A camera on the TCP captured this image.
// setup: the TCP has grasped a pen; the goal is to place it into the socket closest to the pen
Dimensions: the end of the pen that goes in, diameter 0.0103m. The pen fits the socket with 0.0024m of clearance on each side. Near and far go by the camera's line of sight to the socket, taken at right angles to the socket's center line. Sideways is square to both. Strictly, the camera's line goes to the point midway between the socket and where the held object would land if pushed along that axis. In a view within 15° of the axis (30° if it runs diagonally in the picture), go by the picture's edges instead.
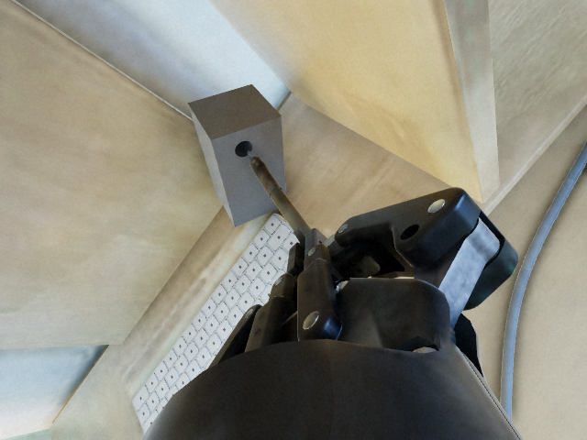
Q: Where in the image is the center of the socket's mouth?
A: [243, 149]

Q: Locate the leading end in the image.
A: [248, 152]

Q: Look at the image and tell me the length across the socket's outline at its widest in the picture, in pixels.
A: 19 px

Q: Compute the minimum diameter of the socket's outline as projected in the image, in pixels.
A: 15 px

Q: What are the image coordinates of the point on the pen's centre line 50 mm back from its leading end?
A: [276, 193]

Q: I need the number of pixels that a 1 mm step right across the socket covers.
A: 1.2

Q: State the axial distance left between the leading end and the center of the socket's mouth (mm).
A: 10.3 mm

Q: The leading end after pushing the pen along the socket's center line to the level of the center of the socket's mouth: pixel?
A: [243, 144]

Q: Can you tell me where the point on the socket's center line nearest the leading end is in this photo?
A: [249, 156]

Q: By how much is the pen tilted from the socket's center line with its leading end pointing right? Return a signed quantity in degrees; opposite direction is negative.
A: 1

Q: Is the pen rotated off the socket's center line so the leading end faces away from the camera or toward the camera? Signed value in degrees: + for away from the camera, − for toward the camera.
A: 0

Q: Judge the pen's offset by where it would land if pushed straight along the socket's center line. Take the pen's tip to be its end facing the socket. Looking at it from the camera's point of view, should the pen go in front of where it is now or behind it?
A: behind

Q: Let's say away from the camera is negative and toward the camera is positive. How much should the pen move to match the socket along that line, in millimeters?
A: -4.0 mm
